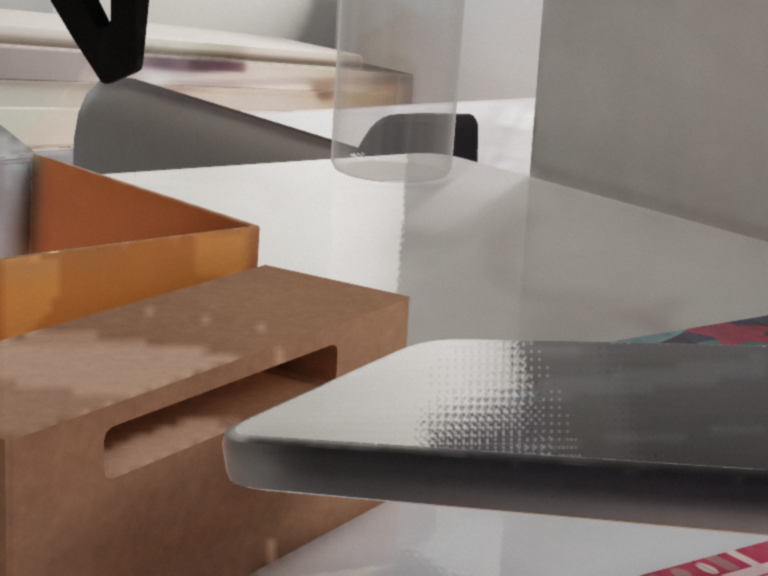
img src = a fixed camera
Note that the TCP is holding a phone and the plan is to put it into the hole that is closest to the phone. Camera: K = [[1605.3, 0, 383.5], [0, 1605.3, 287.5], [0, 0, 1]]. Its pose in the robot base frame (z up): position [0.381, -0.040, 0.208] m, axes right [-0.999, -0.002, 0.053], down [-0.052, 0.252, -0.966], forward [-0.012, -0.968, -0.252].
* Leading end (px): (323, 405)
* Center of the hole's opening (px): (231, 406)
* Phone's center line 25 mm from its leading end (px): (417, 409)
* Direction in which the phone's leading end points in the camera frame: [-0.82, 0.00, 0.57]
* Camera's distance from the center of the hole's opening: 37.3 cm
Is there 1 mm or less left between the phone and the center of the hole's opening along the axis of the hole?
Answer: No
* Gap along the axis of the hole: 26 mm
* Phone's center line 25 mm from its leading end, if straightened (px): (418, 430)
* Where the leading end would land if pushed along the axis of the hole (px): (230, 380)
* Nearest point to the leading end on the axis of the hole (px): (323, 432)
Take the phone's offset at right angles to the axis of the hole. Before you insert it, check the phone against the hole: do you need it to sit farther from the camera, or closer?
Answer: Farther
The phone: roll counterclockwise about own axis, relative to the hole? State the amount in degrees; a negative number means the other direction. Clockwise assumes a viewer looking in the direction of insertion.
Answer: 2
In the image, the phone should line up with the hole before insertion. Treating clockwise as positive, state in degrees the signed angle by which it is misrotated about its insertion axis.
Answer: -2°
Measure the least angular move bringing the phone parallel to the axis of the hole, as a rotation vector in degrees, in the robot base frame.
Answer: [-6, -9, 1]
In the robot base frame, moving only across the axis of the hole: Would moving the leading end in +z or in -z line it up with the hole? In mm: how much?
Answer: 6 mm -z
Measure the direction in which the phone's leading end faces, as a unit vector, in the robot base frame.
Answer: [0.81, -0.55, -0.19]
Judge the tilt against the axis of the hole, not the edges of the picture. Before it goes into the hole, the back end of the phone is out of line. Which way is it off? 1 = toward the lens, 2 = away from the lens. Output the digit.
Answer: 1
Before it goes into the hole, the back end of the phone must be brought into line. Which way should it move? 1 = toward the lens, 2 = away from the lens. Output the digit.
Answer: 2
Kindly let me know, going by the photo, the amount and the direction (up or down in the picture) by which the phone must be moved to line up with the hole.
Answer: Down, 6 mm
